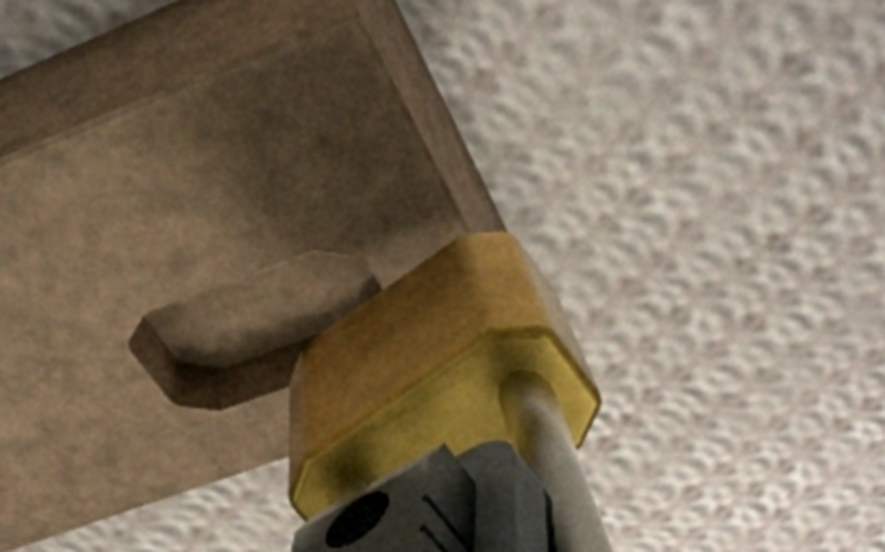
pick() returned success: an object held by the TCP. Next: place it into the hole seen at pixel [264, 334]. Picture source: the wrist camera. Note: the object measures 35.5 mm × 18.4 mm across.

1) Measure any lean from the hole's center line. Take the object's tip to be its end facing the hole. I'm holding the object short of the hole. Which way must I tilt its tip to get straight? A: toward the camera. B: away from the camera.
A
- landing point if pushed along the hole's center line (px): (418, 247)
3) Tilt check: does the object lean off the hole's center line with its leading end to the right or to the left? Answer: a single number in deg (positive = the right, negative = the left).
-1.7
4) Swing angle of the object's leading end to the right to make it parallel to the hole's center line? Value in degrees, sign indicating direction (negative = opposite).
1.7
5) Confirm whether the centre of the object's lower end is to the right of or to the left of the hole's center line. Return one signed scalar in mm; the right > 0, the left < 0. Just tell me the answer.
21.9
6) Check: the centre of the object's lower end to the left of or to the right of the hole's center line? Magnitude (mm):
right, 21.9 mm
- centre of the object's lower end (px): (423, 340)
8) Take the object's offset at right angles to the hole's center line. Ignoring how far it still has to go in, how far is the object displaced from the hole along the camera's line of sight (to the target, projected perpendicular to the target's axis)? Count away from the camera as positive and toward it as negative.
-16.7 mm
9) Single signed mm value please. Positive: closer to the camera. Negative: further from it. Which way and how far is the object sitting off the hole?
16.7
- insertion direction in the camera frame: [-0.05, -0.73, 0.68]
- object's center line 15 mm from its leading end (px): (432, 390)
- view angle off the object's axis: 23.8°
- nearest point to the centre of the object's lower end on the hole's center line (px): (257, 429)
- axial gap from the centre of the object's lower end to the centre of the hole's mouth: 19.8 mm
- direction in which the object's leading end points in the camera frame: [-0.10, -0.49, 0.87]
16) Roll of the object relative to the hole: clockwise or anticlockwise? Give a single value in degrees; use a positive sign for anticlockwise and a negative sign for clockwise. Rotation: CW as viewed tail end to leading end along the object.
10.9
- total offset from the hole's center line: 27.5 mm
